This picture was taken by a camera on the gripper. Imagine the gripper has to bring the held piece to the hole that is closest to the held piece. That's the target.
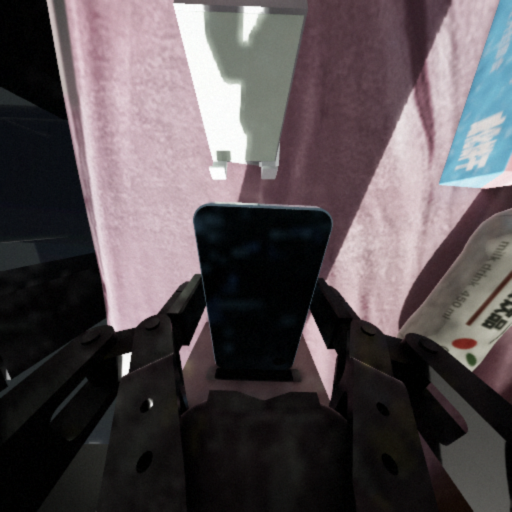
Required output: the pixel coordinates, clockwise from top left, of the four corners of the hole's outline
(216, 367), (291, 369), (293, 381), (213, 378)
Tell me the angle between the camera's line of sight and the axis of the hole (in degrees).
38
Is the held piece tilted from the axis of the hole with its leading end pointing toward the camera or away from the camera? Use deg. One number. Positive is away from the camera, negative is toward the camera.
14
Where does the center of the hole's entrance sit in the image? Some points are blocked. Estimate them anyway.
(254, 374)
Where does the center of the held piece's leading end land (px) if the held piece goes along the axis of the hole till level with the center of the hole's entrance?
(253, 371)
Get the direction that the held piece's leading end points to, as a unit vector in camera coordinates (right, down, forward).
[-0.04, 0.89, 0.46]
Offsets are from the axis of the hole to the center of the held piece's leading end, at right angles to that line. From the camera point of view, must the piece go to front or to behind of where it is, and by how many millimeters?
To front, 2.2 mm
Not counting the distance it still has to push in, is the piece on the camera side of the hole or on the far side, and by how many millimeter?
On the far side, 2.2 mm.
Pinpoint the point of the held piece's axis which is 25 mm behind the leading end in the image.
(255, 349)
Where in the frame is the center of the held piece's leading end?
(254, 365)
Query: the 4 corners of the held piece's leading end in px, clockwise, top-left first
(222, 359), (285, 361), (286, 370), (221, 369)
